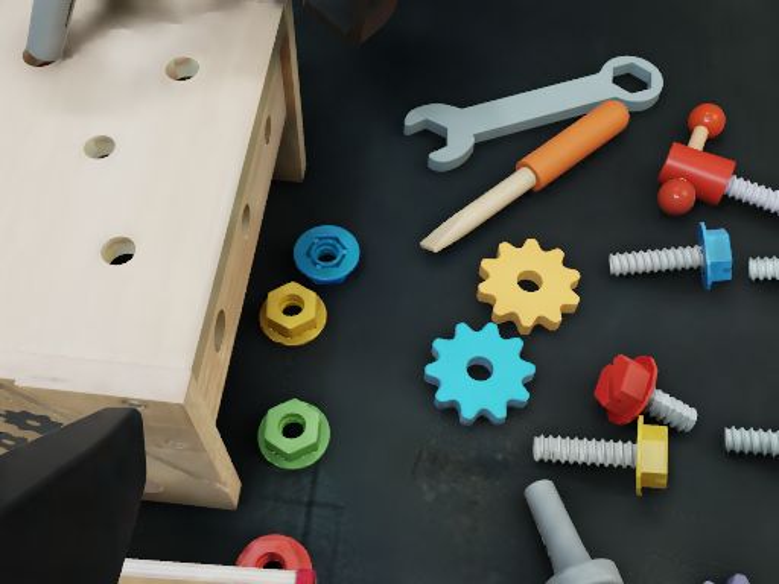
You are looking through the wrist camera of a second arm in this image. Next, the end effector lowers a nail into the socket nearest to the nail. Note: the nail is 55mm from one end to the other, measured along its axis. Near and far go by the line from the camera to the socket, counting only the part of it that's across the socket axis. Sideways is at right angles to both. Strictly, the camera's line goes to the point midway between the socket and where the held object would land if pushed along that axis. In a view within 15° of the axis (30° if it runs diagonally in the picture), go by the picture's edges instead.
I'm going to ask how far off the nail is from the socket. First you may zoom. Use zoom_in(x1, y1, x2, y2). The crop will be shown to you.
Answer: zoom_in(0, 0, 160, 160)
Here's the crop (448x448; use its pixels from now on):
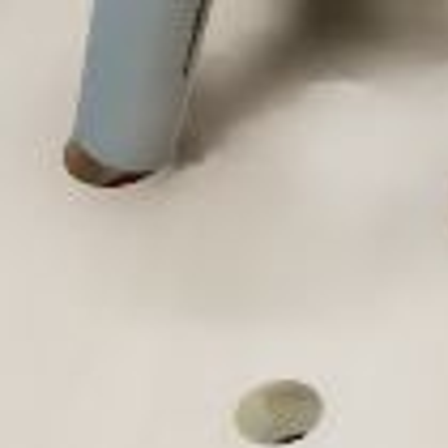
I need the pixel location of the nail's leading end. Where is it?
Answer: (124, 141)
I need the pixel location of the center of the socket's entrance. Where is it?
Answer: (117, 149)
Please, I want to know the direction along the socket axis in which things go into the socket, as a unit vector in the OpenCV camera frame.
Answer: [-0.02, 0.52, 0.85]
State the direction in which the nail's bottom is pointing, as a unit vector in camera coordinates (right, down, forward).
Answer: [-0.43, 0.59, 0.68]
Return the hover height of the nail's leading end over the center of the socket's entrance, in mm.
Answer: 5 mm
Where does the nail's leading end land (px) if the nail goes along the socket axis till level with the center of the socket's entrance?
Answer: (133, 164)
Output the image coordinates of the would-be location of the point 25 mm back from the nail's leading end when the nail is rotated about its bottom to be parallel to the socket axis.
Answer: (66, 6)
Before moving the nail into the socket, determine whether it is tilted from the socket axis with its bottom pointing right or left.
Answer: left
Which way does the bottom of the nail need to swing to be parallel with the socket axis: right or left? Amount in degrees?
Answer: right, 25.8°
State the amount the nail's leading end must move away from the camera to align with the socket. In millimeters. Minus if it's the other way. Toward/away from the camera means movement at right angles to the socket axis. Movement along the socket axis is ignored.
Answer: 4
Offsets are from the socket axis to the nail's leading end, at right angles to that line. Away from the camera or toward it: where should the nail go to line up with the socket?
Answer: Away from it
